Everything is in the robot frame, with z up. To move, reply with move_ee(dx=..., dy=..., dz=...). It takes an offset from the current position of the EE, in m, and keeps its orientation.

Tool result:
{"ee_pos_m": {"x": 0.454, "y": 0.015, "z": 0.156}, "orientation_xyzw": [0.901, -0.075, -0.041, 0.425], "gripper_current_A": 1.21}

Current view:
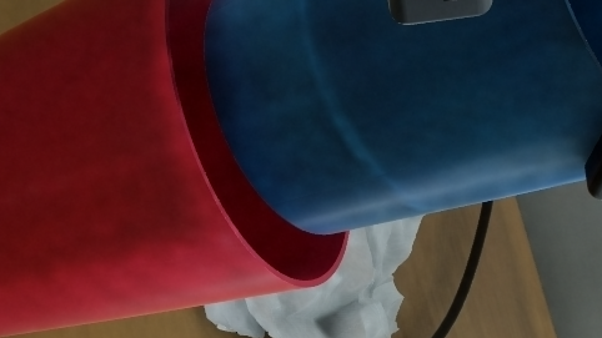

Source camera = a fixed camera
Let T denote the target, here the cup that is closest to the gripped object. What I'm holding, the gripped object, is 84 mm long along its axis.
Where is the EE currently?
{"x": 0.454, "y": 0.015, "z": 0.156}
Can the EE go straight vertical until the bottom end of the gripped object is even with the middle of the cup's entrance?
move_ee(dx=0.000, dy=0.000, dz=-0.005)
